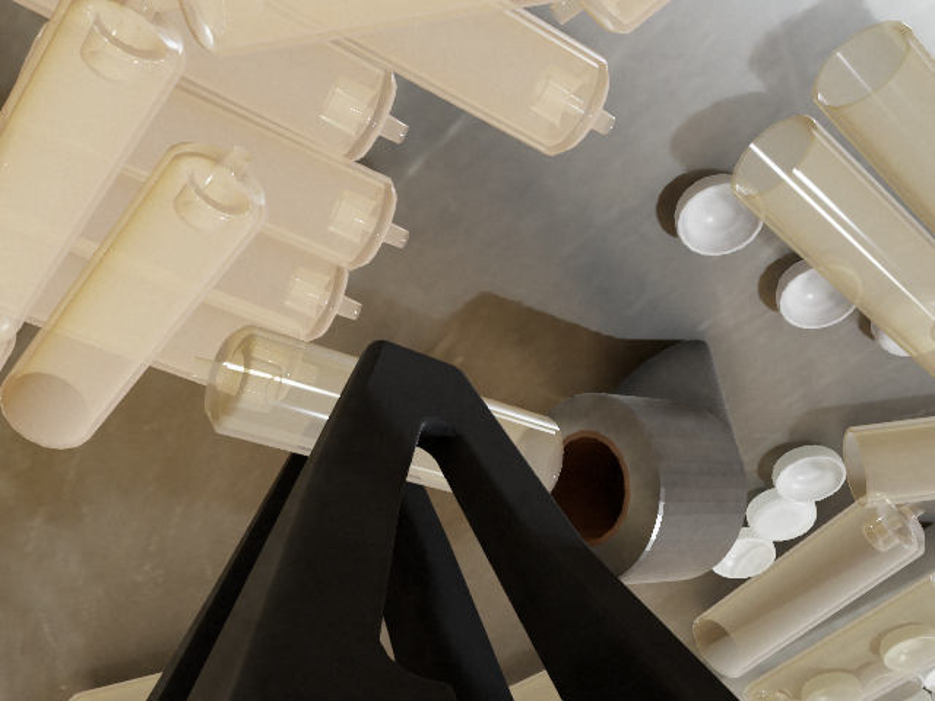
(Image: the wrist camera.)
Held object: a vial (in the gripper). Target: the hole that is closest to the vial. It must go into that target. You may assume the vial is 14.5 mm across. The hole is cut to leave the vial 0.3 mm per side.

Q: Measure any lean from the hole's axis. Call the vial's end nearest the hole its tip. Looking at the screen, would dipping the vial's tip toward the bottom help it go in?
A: No
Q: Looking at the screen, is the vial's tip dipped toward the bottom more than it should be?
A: Yes
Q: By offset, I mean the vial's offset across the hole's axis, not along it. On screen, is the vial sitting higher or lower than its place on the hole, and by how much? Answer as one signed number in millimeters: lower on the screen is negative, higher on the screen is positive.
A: +3.5 mm
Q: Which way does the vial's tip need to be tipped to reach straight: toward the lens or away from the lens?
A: Away from the lens, by 9.3°.
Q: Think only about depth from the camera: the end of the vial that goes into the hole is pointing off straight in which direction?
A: Toward the camera
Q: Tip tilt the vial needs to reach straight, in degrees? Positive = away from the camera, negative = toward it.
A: +9.3°
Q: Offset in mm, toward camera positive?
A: -7.1 mm
